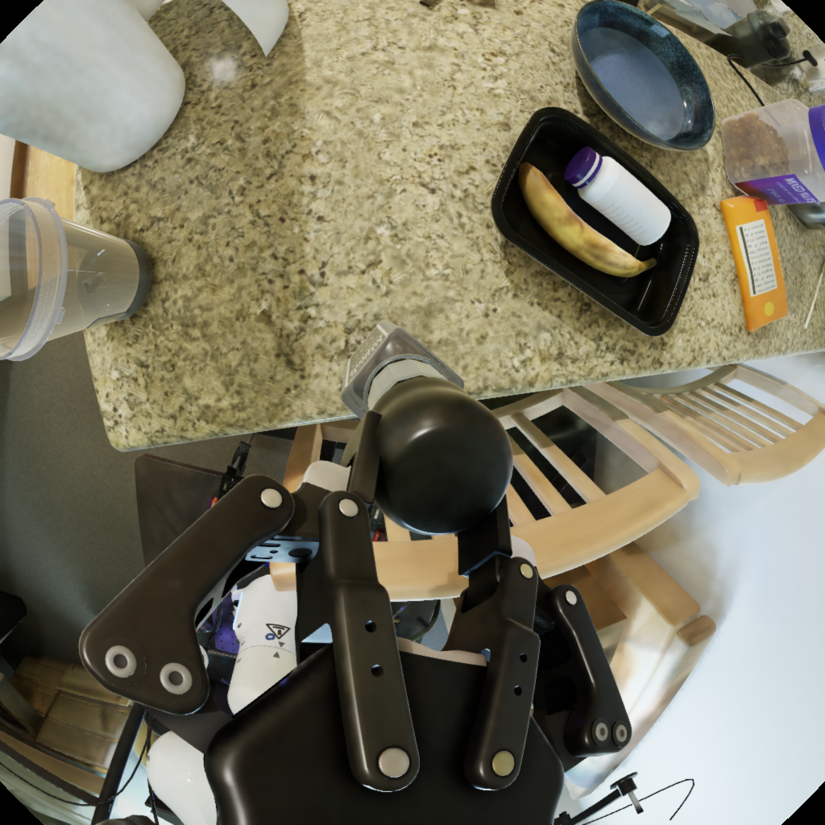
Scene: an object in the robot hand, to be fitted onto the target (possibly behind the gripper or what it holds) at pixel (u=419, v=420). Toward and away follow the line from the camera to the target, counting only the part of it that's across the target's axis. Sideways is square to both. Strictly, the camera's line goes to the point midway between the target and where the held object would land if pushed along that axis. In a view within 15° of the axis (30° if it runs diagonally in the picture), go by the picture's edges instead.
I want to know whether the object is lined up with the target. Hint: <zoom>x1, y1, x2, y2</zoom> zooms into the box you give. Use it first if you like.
<zoom>320, 370, 490, 540</zoom>
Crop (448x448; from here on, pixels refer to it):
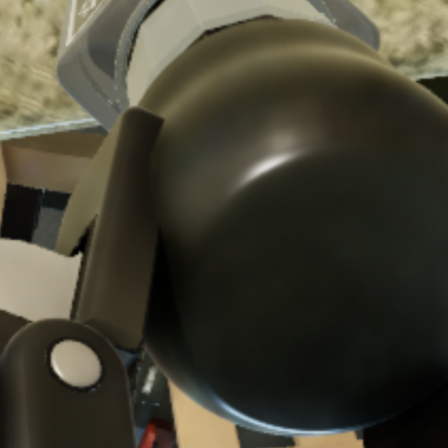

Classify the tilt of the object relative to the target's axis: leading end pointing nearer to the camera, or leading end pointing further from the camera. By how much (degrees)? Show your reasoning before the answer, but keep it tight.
If it were straight, the object would be seen about 22° from end-on
It's seen about 25° from end-on
Its back end leans 25 - 22 = 3° further from the camera, so its leading end points nearer to the camera
=> nearer, 3 degrees

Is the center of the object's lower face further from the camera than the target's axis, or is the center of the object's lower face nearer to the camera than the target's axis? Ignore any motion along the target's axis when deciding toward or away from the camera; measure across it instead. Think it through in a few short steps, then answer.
Leading end at [275, 168], target at [263, 133]
Gap along the axis ≈ 8.6 mm
Pushed straight on, it lands at [266, 150]
Its miss has a component of 16.9 px further from the camera
Scale that way ≈ 5.96 px/mm
Offset = 16.9 / 5.96 = 2.8 mm
=> further

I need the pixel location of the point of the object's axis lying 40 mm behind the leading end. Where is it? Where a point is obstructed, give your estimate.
[339, 299]

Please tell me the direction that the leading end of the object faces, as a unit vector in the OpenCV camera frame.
[-0.15, -0.32, 0.93]

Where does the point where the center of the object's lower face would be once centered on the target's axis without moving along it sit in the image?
[272, 150]
